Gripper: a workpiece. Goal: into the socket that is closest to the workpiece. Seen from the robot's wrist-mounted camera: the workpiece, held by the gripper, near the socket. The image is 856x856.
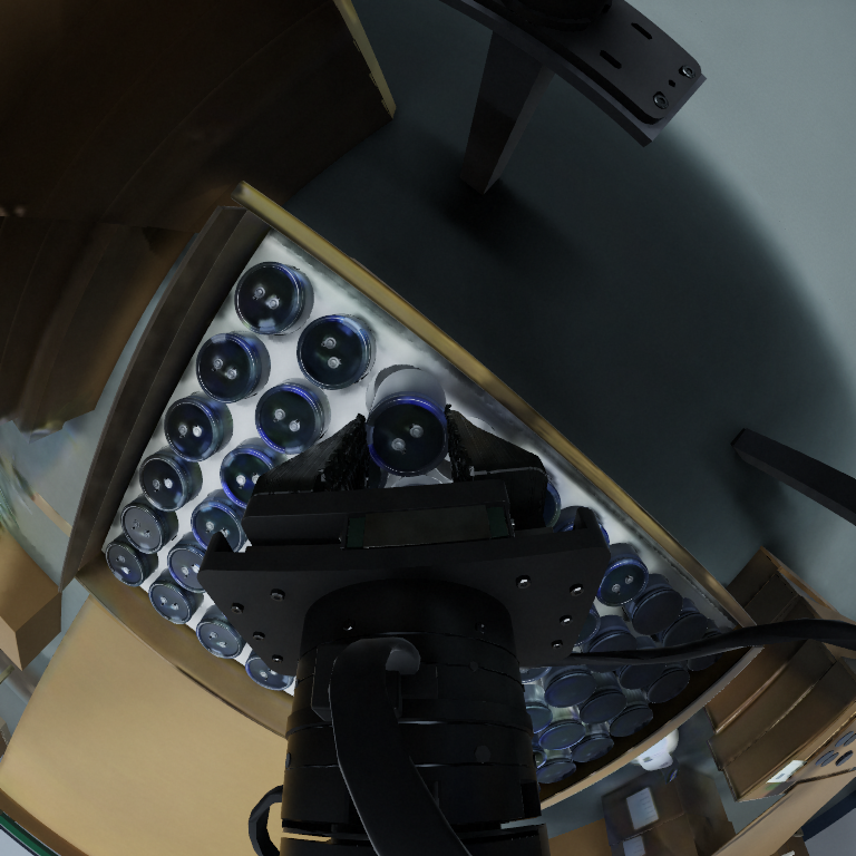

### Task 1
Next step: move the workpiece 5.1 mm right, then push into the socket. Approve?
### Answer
No. That move goes the wrong way. Swing the workpiece's tail end 7 degrees toward the top of the picture, pivoting on its leading end. Shift the workpiece 5.1 mm left. Then guide it straight in.
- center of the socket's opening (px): (401, 400)
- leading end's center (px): (410, 402)
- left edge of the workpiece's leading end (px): (375, 402)
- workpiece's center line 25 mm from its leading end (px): (409, 418)
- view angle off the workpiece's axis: 18 degrees
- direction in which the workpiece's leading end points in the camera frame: [-0.01, -0.37, 0.93]
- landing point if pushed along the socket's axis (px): (410, 401)
